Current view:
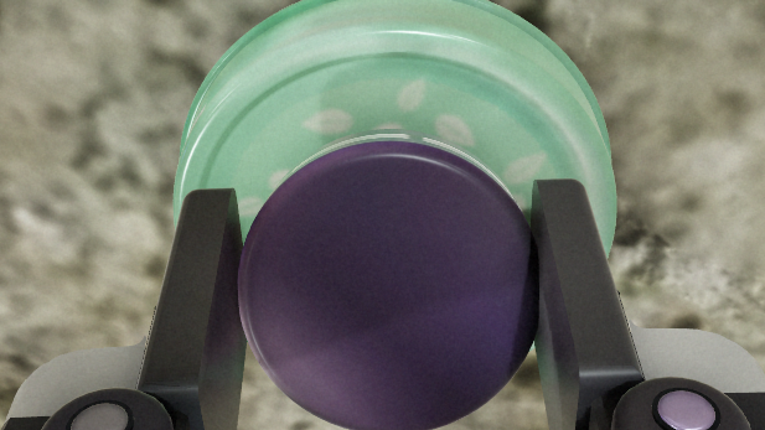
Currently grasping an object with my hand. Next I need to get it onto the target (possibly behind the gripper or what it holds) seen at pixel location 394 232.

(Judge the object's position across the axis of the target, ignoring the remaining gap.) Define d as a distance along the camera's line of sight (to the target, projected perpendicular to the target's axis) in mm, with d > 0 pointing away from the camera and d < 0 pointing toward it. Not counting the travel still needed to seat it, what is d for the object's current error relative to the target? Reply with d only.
-3

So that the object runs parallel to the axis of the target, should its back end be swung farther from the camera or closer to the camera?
Farther

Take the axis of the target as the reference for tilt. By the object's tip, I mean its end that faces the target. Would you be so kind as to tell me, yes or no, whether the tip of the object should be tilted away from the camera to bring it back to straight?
No
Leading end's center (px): [391, 267]
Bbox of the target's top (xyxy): [173, 26, 618, 388]
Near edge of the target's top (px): [397, 23]
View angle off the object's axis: 16°
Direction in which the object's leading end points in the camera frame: [0.01, -0.22, 0.97]
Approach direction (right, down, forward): [0.01, -0.58, 0.82]
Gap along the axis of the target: 13 mm
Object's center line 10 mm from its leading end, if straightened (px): [390, 314]
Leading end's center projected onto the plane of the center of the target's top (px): [392, 217]
